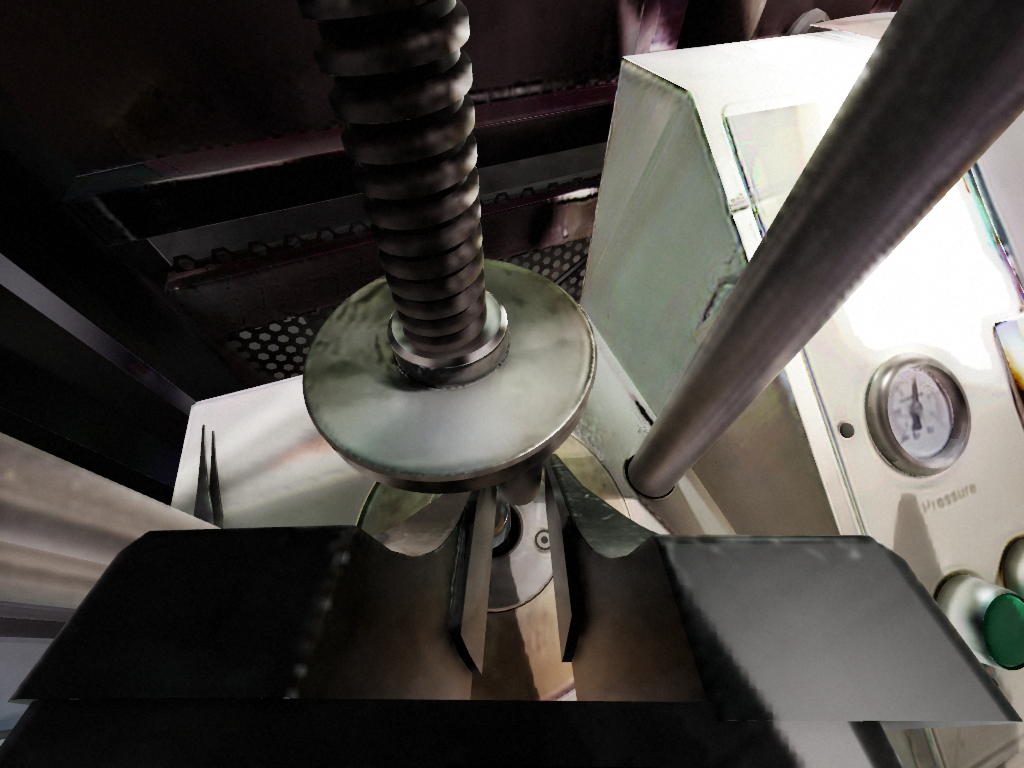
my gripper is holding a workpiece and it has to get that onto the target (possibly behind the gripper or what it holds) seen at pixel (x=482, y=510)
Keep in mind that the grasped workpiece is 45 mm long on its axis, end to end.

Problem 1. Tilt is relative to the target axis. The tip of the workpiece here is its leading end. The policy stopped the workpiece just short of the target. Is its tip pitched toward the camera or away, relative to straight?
Its tip is pitched away from the camera.
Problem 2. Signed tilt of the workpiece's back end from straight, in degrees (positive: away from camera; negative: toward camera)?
-5°
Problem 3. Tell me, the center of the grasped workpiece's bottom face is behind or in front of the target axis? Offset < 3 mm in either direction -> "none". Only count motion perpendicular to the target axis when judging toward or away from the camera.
behind
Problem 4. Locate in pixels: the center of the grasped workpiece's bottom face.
(518, 484)
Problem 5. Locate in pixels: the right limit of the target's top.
(509, 507)
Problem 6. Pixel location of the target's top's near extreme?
(484, 540)
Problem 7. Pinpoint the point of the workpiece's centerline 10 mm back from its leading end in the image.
(518, 477)
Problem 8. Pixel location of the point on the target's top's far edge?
(479, 484)
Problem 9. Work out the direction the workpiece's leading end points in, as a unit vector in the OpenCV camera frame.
[0.03, 0.52, 0.85]
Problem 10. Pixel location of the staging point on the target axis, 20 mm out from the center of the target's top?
(477, 494)
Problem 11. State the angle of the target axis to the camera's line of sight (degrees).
18
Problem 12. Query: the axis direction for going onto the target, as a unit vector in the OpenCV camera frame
[0.01, 0.59, 0.80]
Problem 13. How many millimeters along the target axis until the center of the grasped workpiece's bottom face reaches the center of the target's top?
11.0 mm
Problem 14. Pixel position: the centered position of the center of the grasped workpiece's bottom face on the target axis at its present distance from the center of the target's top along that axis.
(479, 502)
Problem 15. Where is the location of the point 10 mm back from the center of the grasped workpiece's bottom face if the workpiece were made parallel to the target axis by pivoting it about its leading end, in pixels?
(518, 475)
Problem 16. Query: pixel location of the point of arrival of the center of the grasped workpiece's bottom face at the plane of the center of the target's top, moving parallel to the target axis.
(518, 493)
